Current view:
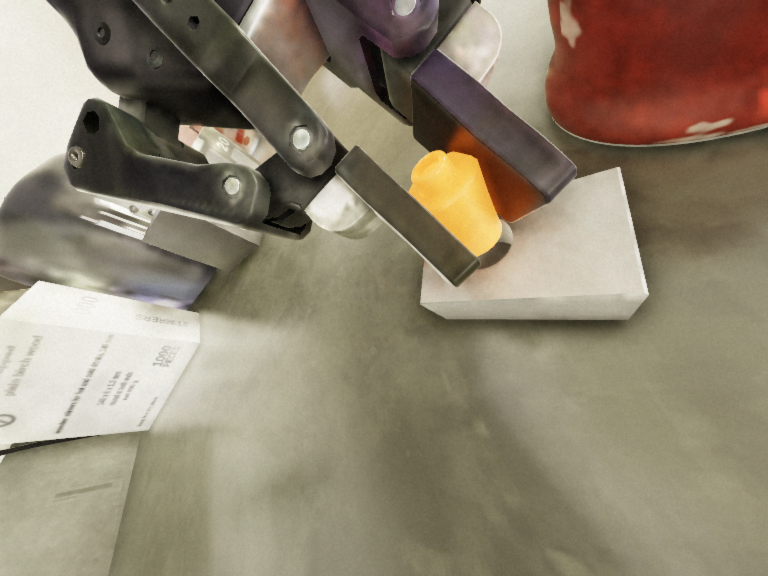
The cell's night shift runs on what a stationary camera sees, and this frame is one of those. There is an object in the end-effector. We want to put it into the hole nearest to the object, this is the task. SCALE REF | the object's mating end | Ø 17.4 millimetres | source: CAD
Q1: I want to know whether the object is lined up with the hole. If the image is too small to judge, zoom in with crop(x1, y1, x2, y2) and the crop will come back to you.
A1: crop(370, 120, 560, 310)
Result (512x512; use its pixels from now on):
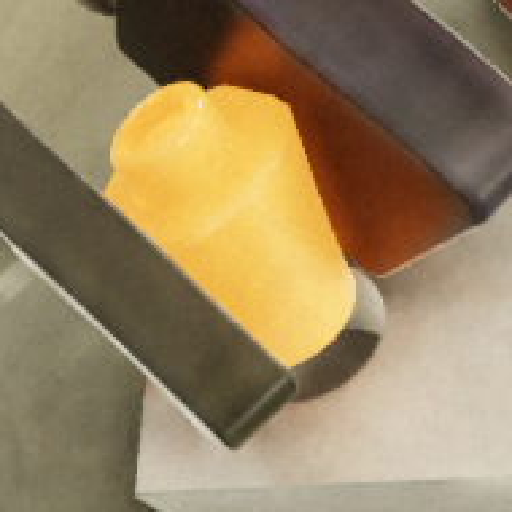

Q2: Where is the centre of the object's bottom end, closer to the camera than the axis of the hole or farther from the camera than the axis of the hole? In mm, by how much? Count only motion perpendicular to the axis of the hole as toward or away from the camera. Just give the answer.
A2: Farther, 0.2 mm

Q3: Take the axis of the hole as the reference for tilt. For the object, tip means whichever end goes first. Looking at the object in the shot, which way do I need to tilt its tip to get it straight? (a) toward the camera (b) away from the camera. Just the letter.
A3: b

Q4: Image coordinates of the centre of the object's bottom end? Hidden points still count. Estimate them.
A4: (280, 311)

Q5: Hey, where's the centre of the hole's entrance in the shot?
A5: (296, 331)

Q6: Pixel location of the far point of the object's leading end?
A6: (254, 270)

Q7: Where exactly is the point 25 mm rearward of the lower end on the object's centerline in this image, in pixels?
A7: (171, 151)

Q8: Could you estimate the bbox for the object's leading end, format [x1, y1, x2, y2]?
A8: [215, 252, 355, 372]

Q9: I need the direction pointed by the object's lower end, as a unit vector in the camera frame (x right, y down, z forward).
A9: [0.64, 0.39, 0.66]

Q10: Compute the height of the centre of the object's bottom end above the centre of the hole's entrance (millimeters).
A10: 4.8 mm

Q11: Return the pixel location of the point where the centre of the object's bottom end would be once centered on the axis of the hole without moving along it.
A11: (283, 311)

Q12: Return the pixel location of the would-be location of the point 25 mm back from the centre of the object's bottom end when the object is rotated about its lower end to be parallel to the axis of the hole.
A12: (186, 162)

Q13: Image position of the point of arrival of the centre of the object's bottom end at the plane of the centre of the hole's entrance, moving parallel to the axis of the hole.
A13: (293, 331)
